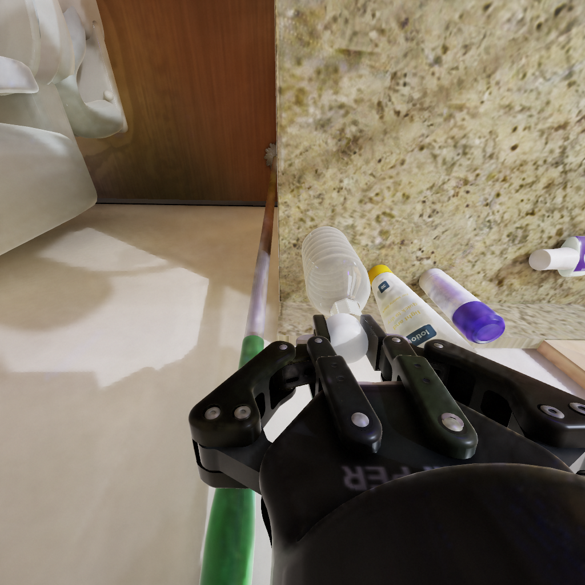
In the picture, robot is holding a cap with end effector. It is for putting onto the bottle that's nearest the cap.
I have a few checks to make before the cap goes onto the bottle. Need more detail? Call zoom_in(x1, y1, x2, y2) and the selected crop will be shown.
zoom_in(290, 280, 390, 380)
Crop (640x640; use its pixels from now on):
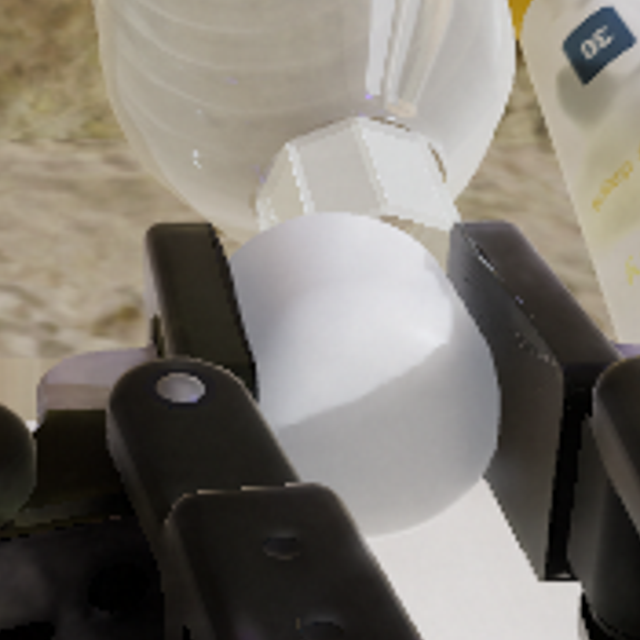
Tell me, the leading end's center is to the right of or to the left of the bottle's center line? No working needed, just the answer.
left
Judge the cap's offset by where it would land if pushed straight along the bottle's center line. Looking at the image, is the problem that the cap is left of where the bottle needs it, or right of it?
It's left of it.
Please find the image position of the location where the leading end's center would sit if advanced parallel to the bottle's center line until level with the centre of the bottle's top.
(318, 300)
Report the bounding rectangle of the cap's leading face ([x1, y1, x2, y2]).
[197, 211, 457, 449]
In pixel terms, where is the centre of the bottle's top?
(382, 287)
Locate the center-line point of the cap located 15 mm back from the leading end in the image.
(354, 394)
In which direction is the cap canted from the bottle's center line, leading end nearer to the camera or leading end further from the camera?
further
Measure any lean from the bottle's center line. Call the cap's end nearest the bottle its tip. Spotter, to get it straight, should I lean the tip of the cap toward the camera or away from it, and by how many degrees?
Toward the camera, 15.0°
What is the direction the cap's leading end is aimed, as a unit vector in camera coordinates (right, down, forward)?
[0.01, -0.26, 0.97]
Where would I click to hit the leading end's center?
(327, 332)
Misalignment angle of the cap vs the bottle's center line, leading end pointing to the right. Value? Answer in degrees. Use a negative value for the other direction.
-4.4
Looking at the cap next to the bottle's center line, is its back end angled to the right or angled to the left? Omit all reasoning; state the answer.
right
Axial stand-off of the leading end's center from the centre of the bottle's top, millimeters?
6 mm
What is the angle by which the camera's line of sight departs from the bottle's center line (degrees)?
40.4
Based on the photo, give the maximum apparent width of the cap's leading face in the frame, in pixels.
261
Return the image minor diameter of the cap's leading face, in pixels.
235
